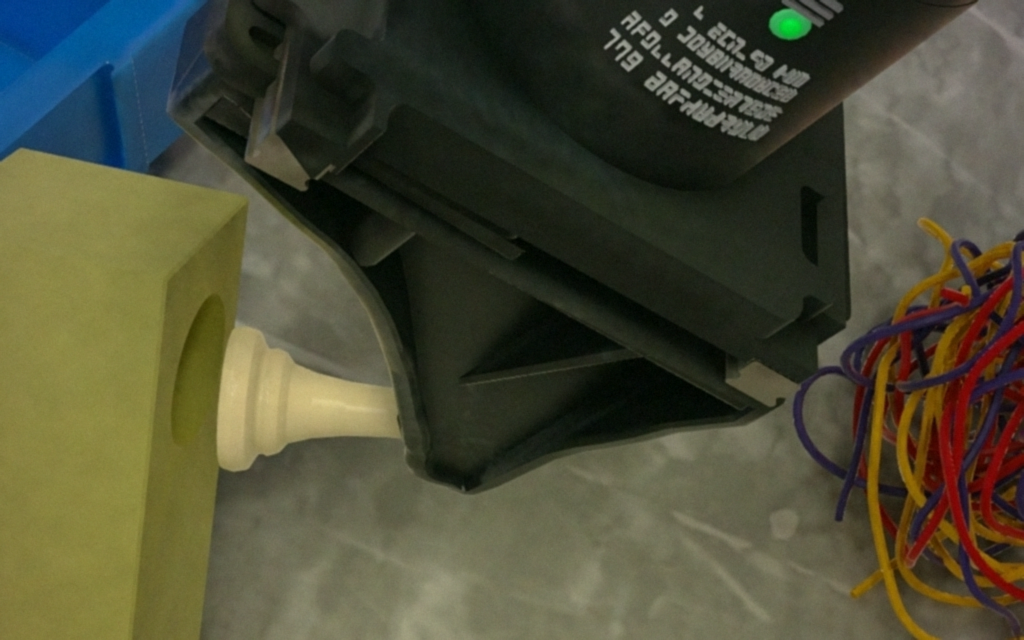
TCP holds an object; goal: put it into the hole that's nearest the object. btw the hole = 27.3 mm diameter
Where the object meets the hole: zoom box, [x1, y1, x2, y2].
[110, 230, 490, 610]
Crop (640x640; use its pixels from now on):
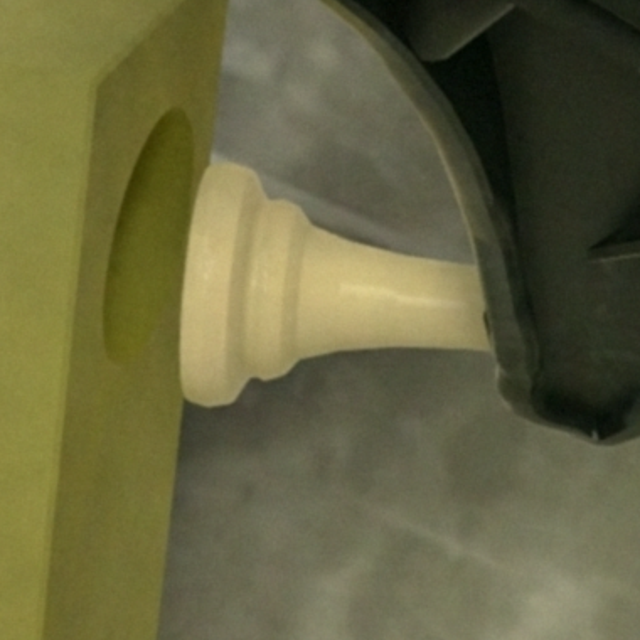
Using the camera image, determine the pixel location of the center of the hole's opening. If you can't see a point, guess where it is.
(149, 237)
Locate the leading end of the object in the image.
(197, 282)
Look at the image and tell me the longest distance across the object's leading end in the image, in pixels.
241 px
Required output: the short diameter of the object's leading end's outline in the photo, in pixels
29 px
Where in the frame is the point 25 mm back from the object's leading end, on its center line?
(443, 304)
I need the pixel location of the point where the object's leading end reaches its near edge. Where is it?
(182, 277)
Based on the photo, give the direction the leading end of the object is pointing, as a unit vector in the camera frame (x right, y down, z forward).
[-1.00, -0.09, 0.00]
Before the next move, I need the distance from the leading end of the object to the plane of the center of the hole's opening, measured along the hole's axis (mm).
6.3 mm
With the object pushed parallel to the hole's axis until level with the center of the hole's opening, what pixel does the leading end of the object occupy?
(138, 269)
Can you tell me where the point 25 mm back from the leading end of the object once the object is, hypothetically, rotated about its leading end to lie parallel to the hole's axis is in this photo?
(434, 336)
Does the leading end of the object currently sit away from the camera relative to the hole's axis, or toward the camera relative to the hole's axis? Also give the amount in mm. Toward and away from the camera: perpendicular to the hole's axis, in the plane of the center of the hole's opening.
Toward, 1.5 mm
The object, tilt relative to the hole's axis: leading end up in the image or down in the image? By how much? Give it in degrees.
Down, 8 degrees
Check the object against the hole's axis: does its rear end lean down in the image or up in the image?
Up
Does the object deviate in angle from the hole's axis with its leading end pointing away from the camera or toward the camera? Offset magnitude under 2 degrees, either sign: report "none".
Toward
